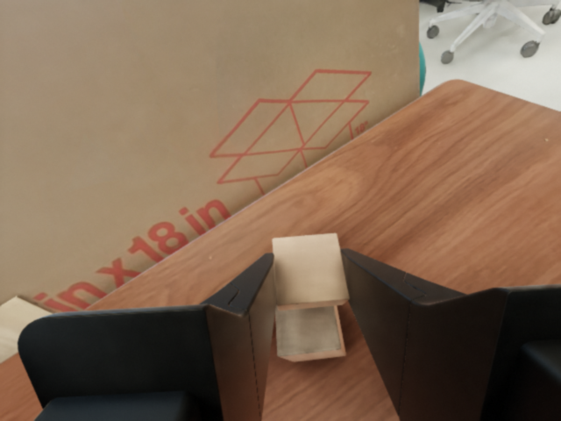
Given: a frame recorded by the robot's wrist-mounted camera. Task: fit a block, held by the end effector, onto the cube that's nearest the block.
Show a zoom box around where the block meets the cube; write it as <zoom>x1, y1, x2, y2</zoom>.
<zoom>210, 160, 460, 410</zoom>
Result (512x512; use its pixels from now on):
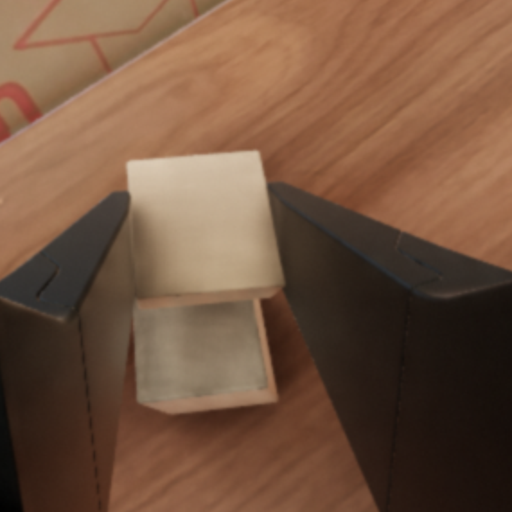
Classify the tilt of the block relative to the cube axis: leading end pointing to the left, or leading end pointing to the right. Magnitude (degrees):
left, 13°
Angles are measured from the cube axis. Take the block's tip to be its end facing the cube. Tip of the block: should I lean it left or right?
Right.
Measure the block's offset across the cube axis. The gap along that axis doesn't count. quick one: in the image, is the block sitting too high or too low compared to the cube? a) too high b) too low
a
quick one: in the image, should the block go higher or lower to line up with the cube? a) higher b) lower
b
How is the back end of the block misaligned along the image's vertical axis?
Tilted down
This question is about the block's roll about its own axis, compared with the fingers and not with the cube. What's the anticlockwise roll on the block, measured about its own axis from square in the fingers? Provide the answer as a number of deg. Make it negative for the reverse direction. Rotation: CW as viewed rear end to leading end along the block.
2
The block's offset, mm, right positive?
3.8 mm
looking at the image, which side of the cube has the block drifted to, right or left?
right
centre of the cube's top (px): (193, 324)
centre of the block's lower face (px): (196, 238)
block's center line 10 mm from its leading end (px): (199, 226)
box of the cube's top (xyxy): [129, 252, 269, 404]
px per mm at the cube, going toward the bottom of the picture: 4.7
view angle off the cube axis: 15°
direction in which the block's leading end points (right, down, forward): [0.03, 0.49, 0.87]
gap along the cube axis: 10.4 mm
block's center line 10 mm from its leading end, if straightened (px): (188, 222)
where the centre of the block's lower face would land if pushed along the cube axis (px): (204, 253)
